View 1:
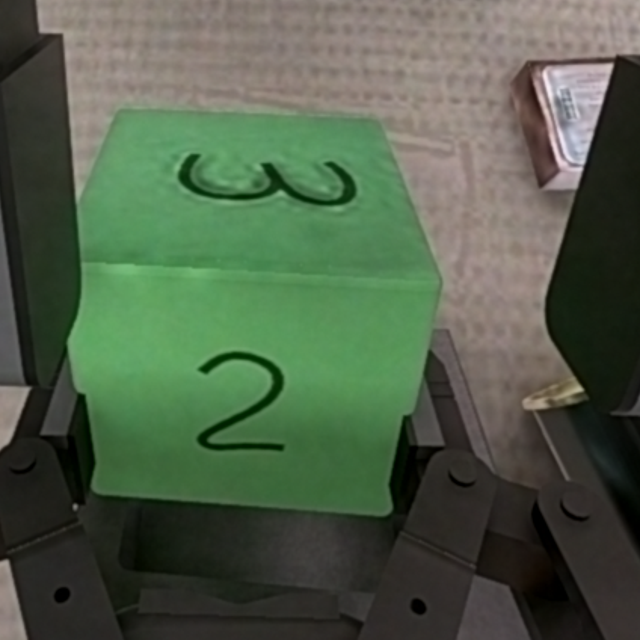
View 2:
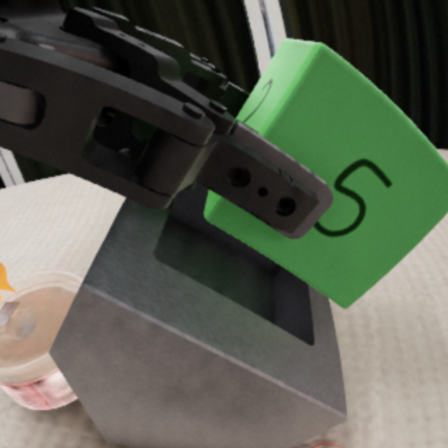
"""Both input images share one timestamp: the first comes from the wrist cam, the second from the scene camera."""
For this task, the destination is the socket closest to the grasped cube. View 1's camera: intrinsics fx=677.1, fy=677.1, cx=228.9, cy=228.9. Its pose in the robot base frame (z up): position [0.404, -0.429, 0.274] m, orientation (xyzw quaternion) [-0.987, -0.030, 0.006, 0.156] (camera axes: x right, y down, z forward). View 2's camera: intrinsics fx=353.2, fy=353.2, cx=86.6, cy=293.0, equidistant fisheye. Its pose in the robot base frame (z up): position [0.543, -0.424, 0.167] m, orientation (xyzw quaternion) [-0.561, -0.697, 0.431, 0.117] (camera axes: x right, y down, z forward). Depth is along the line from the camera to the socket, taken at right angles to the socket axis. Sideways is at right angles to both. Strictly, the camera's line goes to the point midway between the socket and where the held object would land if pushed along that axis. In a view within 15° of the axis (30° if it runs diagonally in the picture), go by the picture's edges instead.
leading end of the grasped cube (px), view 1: (240, 393)
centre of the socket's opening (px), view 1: (269, 451)
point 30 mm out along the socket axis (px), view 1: (273, 375)
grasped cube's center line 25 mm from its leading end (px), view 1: (242, 324)
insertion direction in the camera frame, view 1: [0.00, 0.83, 0.55]
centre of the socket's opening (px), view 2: (246, 248)
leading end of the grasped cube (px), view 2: (277, 221)
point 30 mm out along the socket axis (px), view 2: (287, 198)
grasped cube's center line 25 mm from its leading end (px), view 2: (312, 179)
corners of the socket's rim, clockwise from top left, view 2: (178, 170), (300, 244), (320, 351), (153, 258)
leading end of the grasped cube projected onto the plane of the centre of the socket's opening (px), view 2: (257, 245)
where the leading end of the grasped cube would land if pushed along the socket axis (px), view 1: (240, 431)
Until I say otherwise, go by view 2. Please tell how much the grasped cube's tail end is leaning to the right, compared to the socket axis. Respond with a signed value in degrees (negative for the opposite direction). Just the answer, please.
1
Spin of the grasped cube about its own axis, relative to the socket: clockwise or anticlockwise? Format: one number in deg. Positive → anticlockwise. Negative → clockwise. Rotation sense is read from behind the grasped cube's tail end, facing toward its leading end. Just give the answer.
1
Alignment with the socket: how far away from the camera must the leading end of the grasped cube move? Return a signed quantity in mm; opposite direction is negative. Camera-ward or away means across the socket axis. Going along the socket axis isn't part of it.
-10
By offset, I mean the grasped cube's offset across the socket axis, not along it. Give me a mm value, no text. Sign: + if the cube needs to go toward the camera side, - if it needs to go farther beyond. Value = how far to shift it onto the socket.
10
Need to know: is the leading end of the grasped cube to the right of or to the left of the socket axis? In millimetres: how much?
3 mm right
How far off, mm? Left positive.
-3 mm
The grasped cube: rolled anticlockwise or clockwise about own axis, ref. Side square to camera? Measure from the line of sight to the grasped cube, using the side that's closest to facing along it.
anticlockwise
